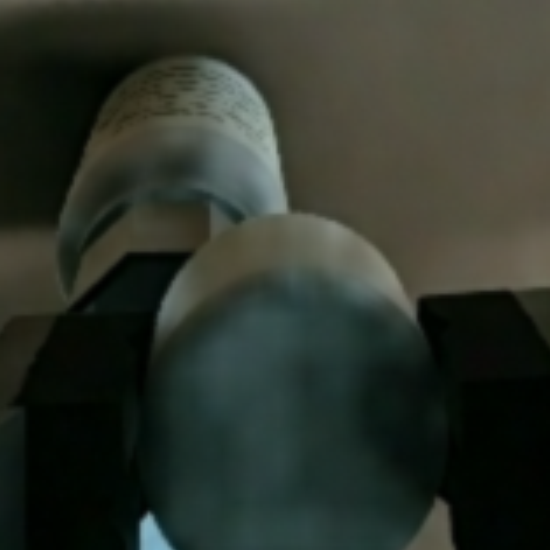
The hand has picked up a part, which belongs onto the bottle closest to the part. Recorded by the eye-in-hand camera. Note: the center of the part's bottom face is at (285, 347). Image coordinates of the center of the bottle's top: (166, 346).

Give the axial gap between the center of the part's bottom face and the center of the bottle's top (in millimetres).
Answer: 3 mm

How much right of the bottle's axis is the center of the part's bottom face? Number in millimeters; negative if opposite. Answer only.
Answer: 13

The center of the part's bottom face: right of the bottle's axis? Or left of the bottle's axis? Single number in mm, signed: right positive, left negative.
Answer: 13

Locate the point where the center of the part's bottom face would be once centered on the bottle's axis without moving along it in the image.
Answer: (164, 365)

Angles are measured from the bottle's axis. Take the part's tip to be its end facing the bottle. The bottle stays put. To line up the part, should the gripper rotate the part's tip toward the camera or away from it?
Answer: Rotate the tip 9° toward the camera.

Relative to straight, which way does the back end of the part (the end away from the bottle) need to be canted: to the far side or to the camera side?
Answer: Far side

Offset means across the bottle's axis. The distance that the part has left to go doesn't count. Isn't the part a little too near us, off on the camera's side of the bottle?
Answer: Yes

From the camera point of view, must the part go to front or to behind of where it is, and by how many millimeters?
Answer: To behind, 1 mm

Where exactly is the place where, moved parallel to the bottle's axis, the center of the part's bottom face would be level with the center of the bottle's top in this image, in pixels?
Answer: (282, 329)

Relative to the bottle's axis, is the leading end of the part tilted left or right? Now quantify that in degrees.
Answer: right, 2 degrees

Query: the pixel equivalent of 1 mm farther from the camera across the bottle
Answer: 8.3
